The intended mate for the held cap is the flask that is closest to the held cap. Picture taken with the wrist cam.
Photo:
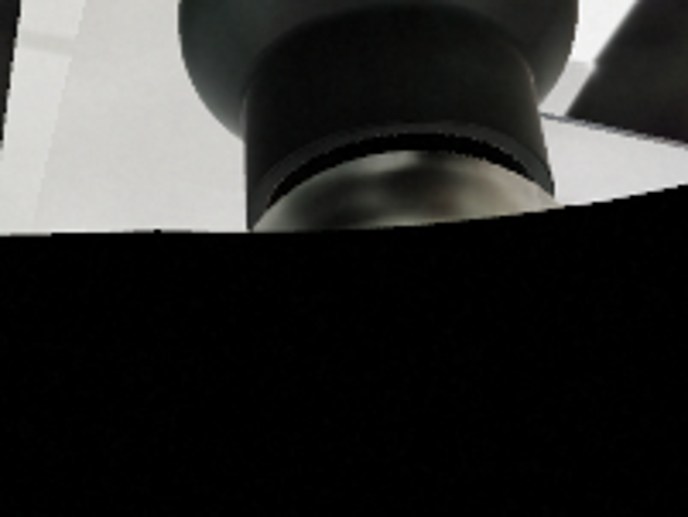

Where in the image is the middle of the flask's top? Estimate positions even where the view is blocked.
(401,216)
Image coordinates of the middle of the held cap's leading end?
(416,319)
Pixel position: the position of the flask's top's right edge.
(556,197)
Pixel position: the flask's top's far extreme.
(410,293)
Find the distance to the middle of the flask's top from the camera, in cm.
20.2 cm
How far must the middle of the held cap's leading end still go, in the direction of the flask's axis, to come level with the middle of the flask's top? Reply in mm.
18.5 mm
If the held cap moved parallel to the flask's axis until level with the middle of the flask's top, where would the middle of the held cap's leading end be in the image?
(404,217)
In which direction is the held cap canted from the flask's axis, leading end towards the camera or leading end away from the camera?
Away
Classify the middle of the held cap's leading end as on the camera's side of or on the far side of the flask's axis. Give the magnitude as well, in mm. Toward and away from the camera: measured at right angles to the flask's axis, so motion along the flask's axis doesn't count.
0.3 mm to the far side
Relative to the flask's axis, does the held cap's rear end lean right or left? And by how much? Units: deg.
3° left
